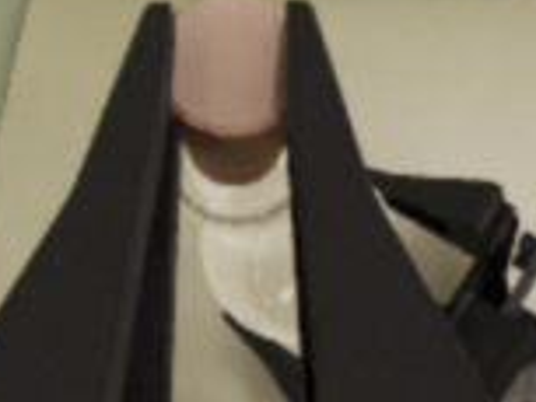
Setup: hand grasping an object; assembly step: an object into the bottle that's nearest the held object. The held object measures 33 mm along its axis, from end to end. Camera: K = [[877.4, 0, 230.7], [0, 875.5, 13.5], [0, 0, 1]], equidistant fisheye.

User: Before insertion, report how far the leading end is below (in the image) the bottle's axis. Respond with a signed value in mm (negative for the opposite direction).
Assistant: 0
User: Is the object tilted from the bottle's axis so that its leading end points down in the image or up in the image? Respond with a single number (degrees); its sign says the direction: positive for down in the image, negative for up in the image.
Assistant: 9
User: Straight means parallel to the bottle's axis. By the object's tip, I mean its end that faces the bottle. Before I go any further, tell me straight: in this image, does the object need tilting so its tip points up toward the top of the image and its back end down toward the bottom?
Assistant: Yes
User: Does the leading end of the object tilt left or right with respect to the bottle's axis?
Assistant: left
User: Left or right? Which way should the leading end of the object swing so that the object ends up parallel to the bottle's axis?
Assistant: right
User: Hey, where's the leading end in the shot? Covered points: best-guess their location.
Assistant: [234, 142]
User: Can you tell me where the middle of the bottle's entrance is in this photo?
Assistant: [238, 147]
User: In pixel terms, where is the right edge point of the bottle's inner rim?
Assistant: [300, 144]
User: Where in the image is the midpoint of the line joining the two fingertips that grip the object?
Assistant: [230, 20]
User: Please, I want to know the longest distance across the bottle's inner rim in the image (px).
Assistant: 124 px
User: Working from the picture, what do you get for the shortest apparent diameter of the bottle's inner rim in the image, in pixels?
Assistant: 118 px
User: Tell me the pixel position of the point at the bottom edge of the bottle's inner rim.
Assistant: [238, 208]
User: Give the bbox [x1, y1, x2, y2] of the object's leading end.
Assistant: [186, 97, 283, 188]
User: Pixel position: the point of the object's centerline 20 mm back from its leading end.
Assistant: [234, 95]
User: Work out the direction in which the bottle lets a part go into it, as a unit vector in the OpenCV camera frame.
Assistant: [0.14, 0.35, 0.93]
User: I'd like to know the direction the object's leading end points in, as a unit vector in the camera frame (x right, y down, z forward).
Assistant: [0.01, 0.49, 0.87]
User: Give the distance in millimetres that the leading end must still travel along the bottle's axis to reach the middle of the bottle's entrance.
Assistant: Hard to tell from nearly end-on: about 0 to 14 mm. A look from the side would help.
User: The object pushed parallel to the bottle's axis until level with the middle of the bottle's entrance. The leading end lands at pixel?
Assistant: [237, 145]
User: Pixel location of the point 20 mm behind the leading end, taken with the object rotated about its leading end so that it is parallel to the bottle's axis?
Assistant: [217, 114]
